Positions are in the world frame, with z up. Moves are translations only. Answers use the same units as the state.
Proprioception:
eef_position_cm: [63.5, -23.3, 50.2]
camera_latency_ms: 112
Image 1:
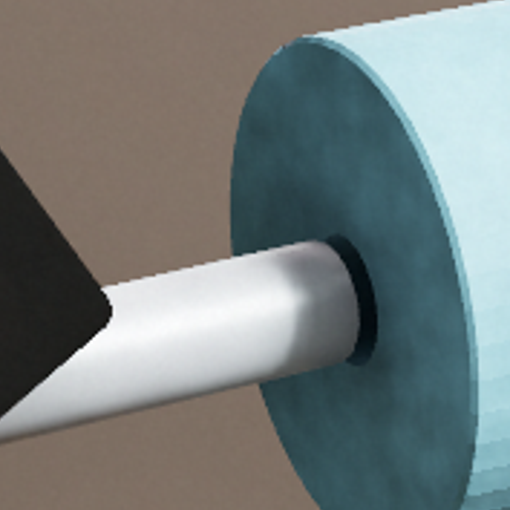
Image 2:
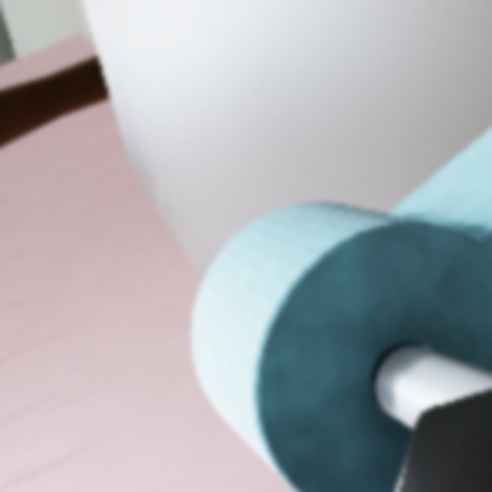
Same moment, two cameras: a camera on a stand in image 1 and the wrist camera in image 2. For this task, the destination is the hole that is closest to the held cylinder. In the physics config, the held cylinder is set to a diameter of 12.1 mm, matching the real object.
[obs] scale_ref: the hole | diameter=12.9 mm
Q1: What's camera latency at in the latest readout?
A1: 112 ms
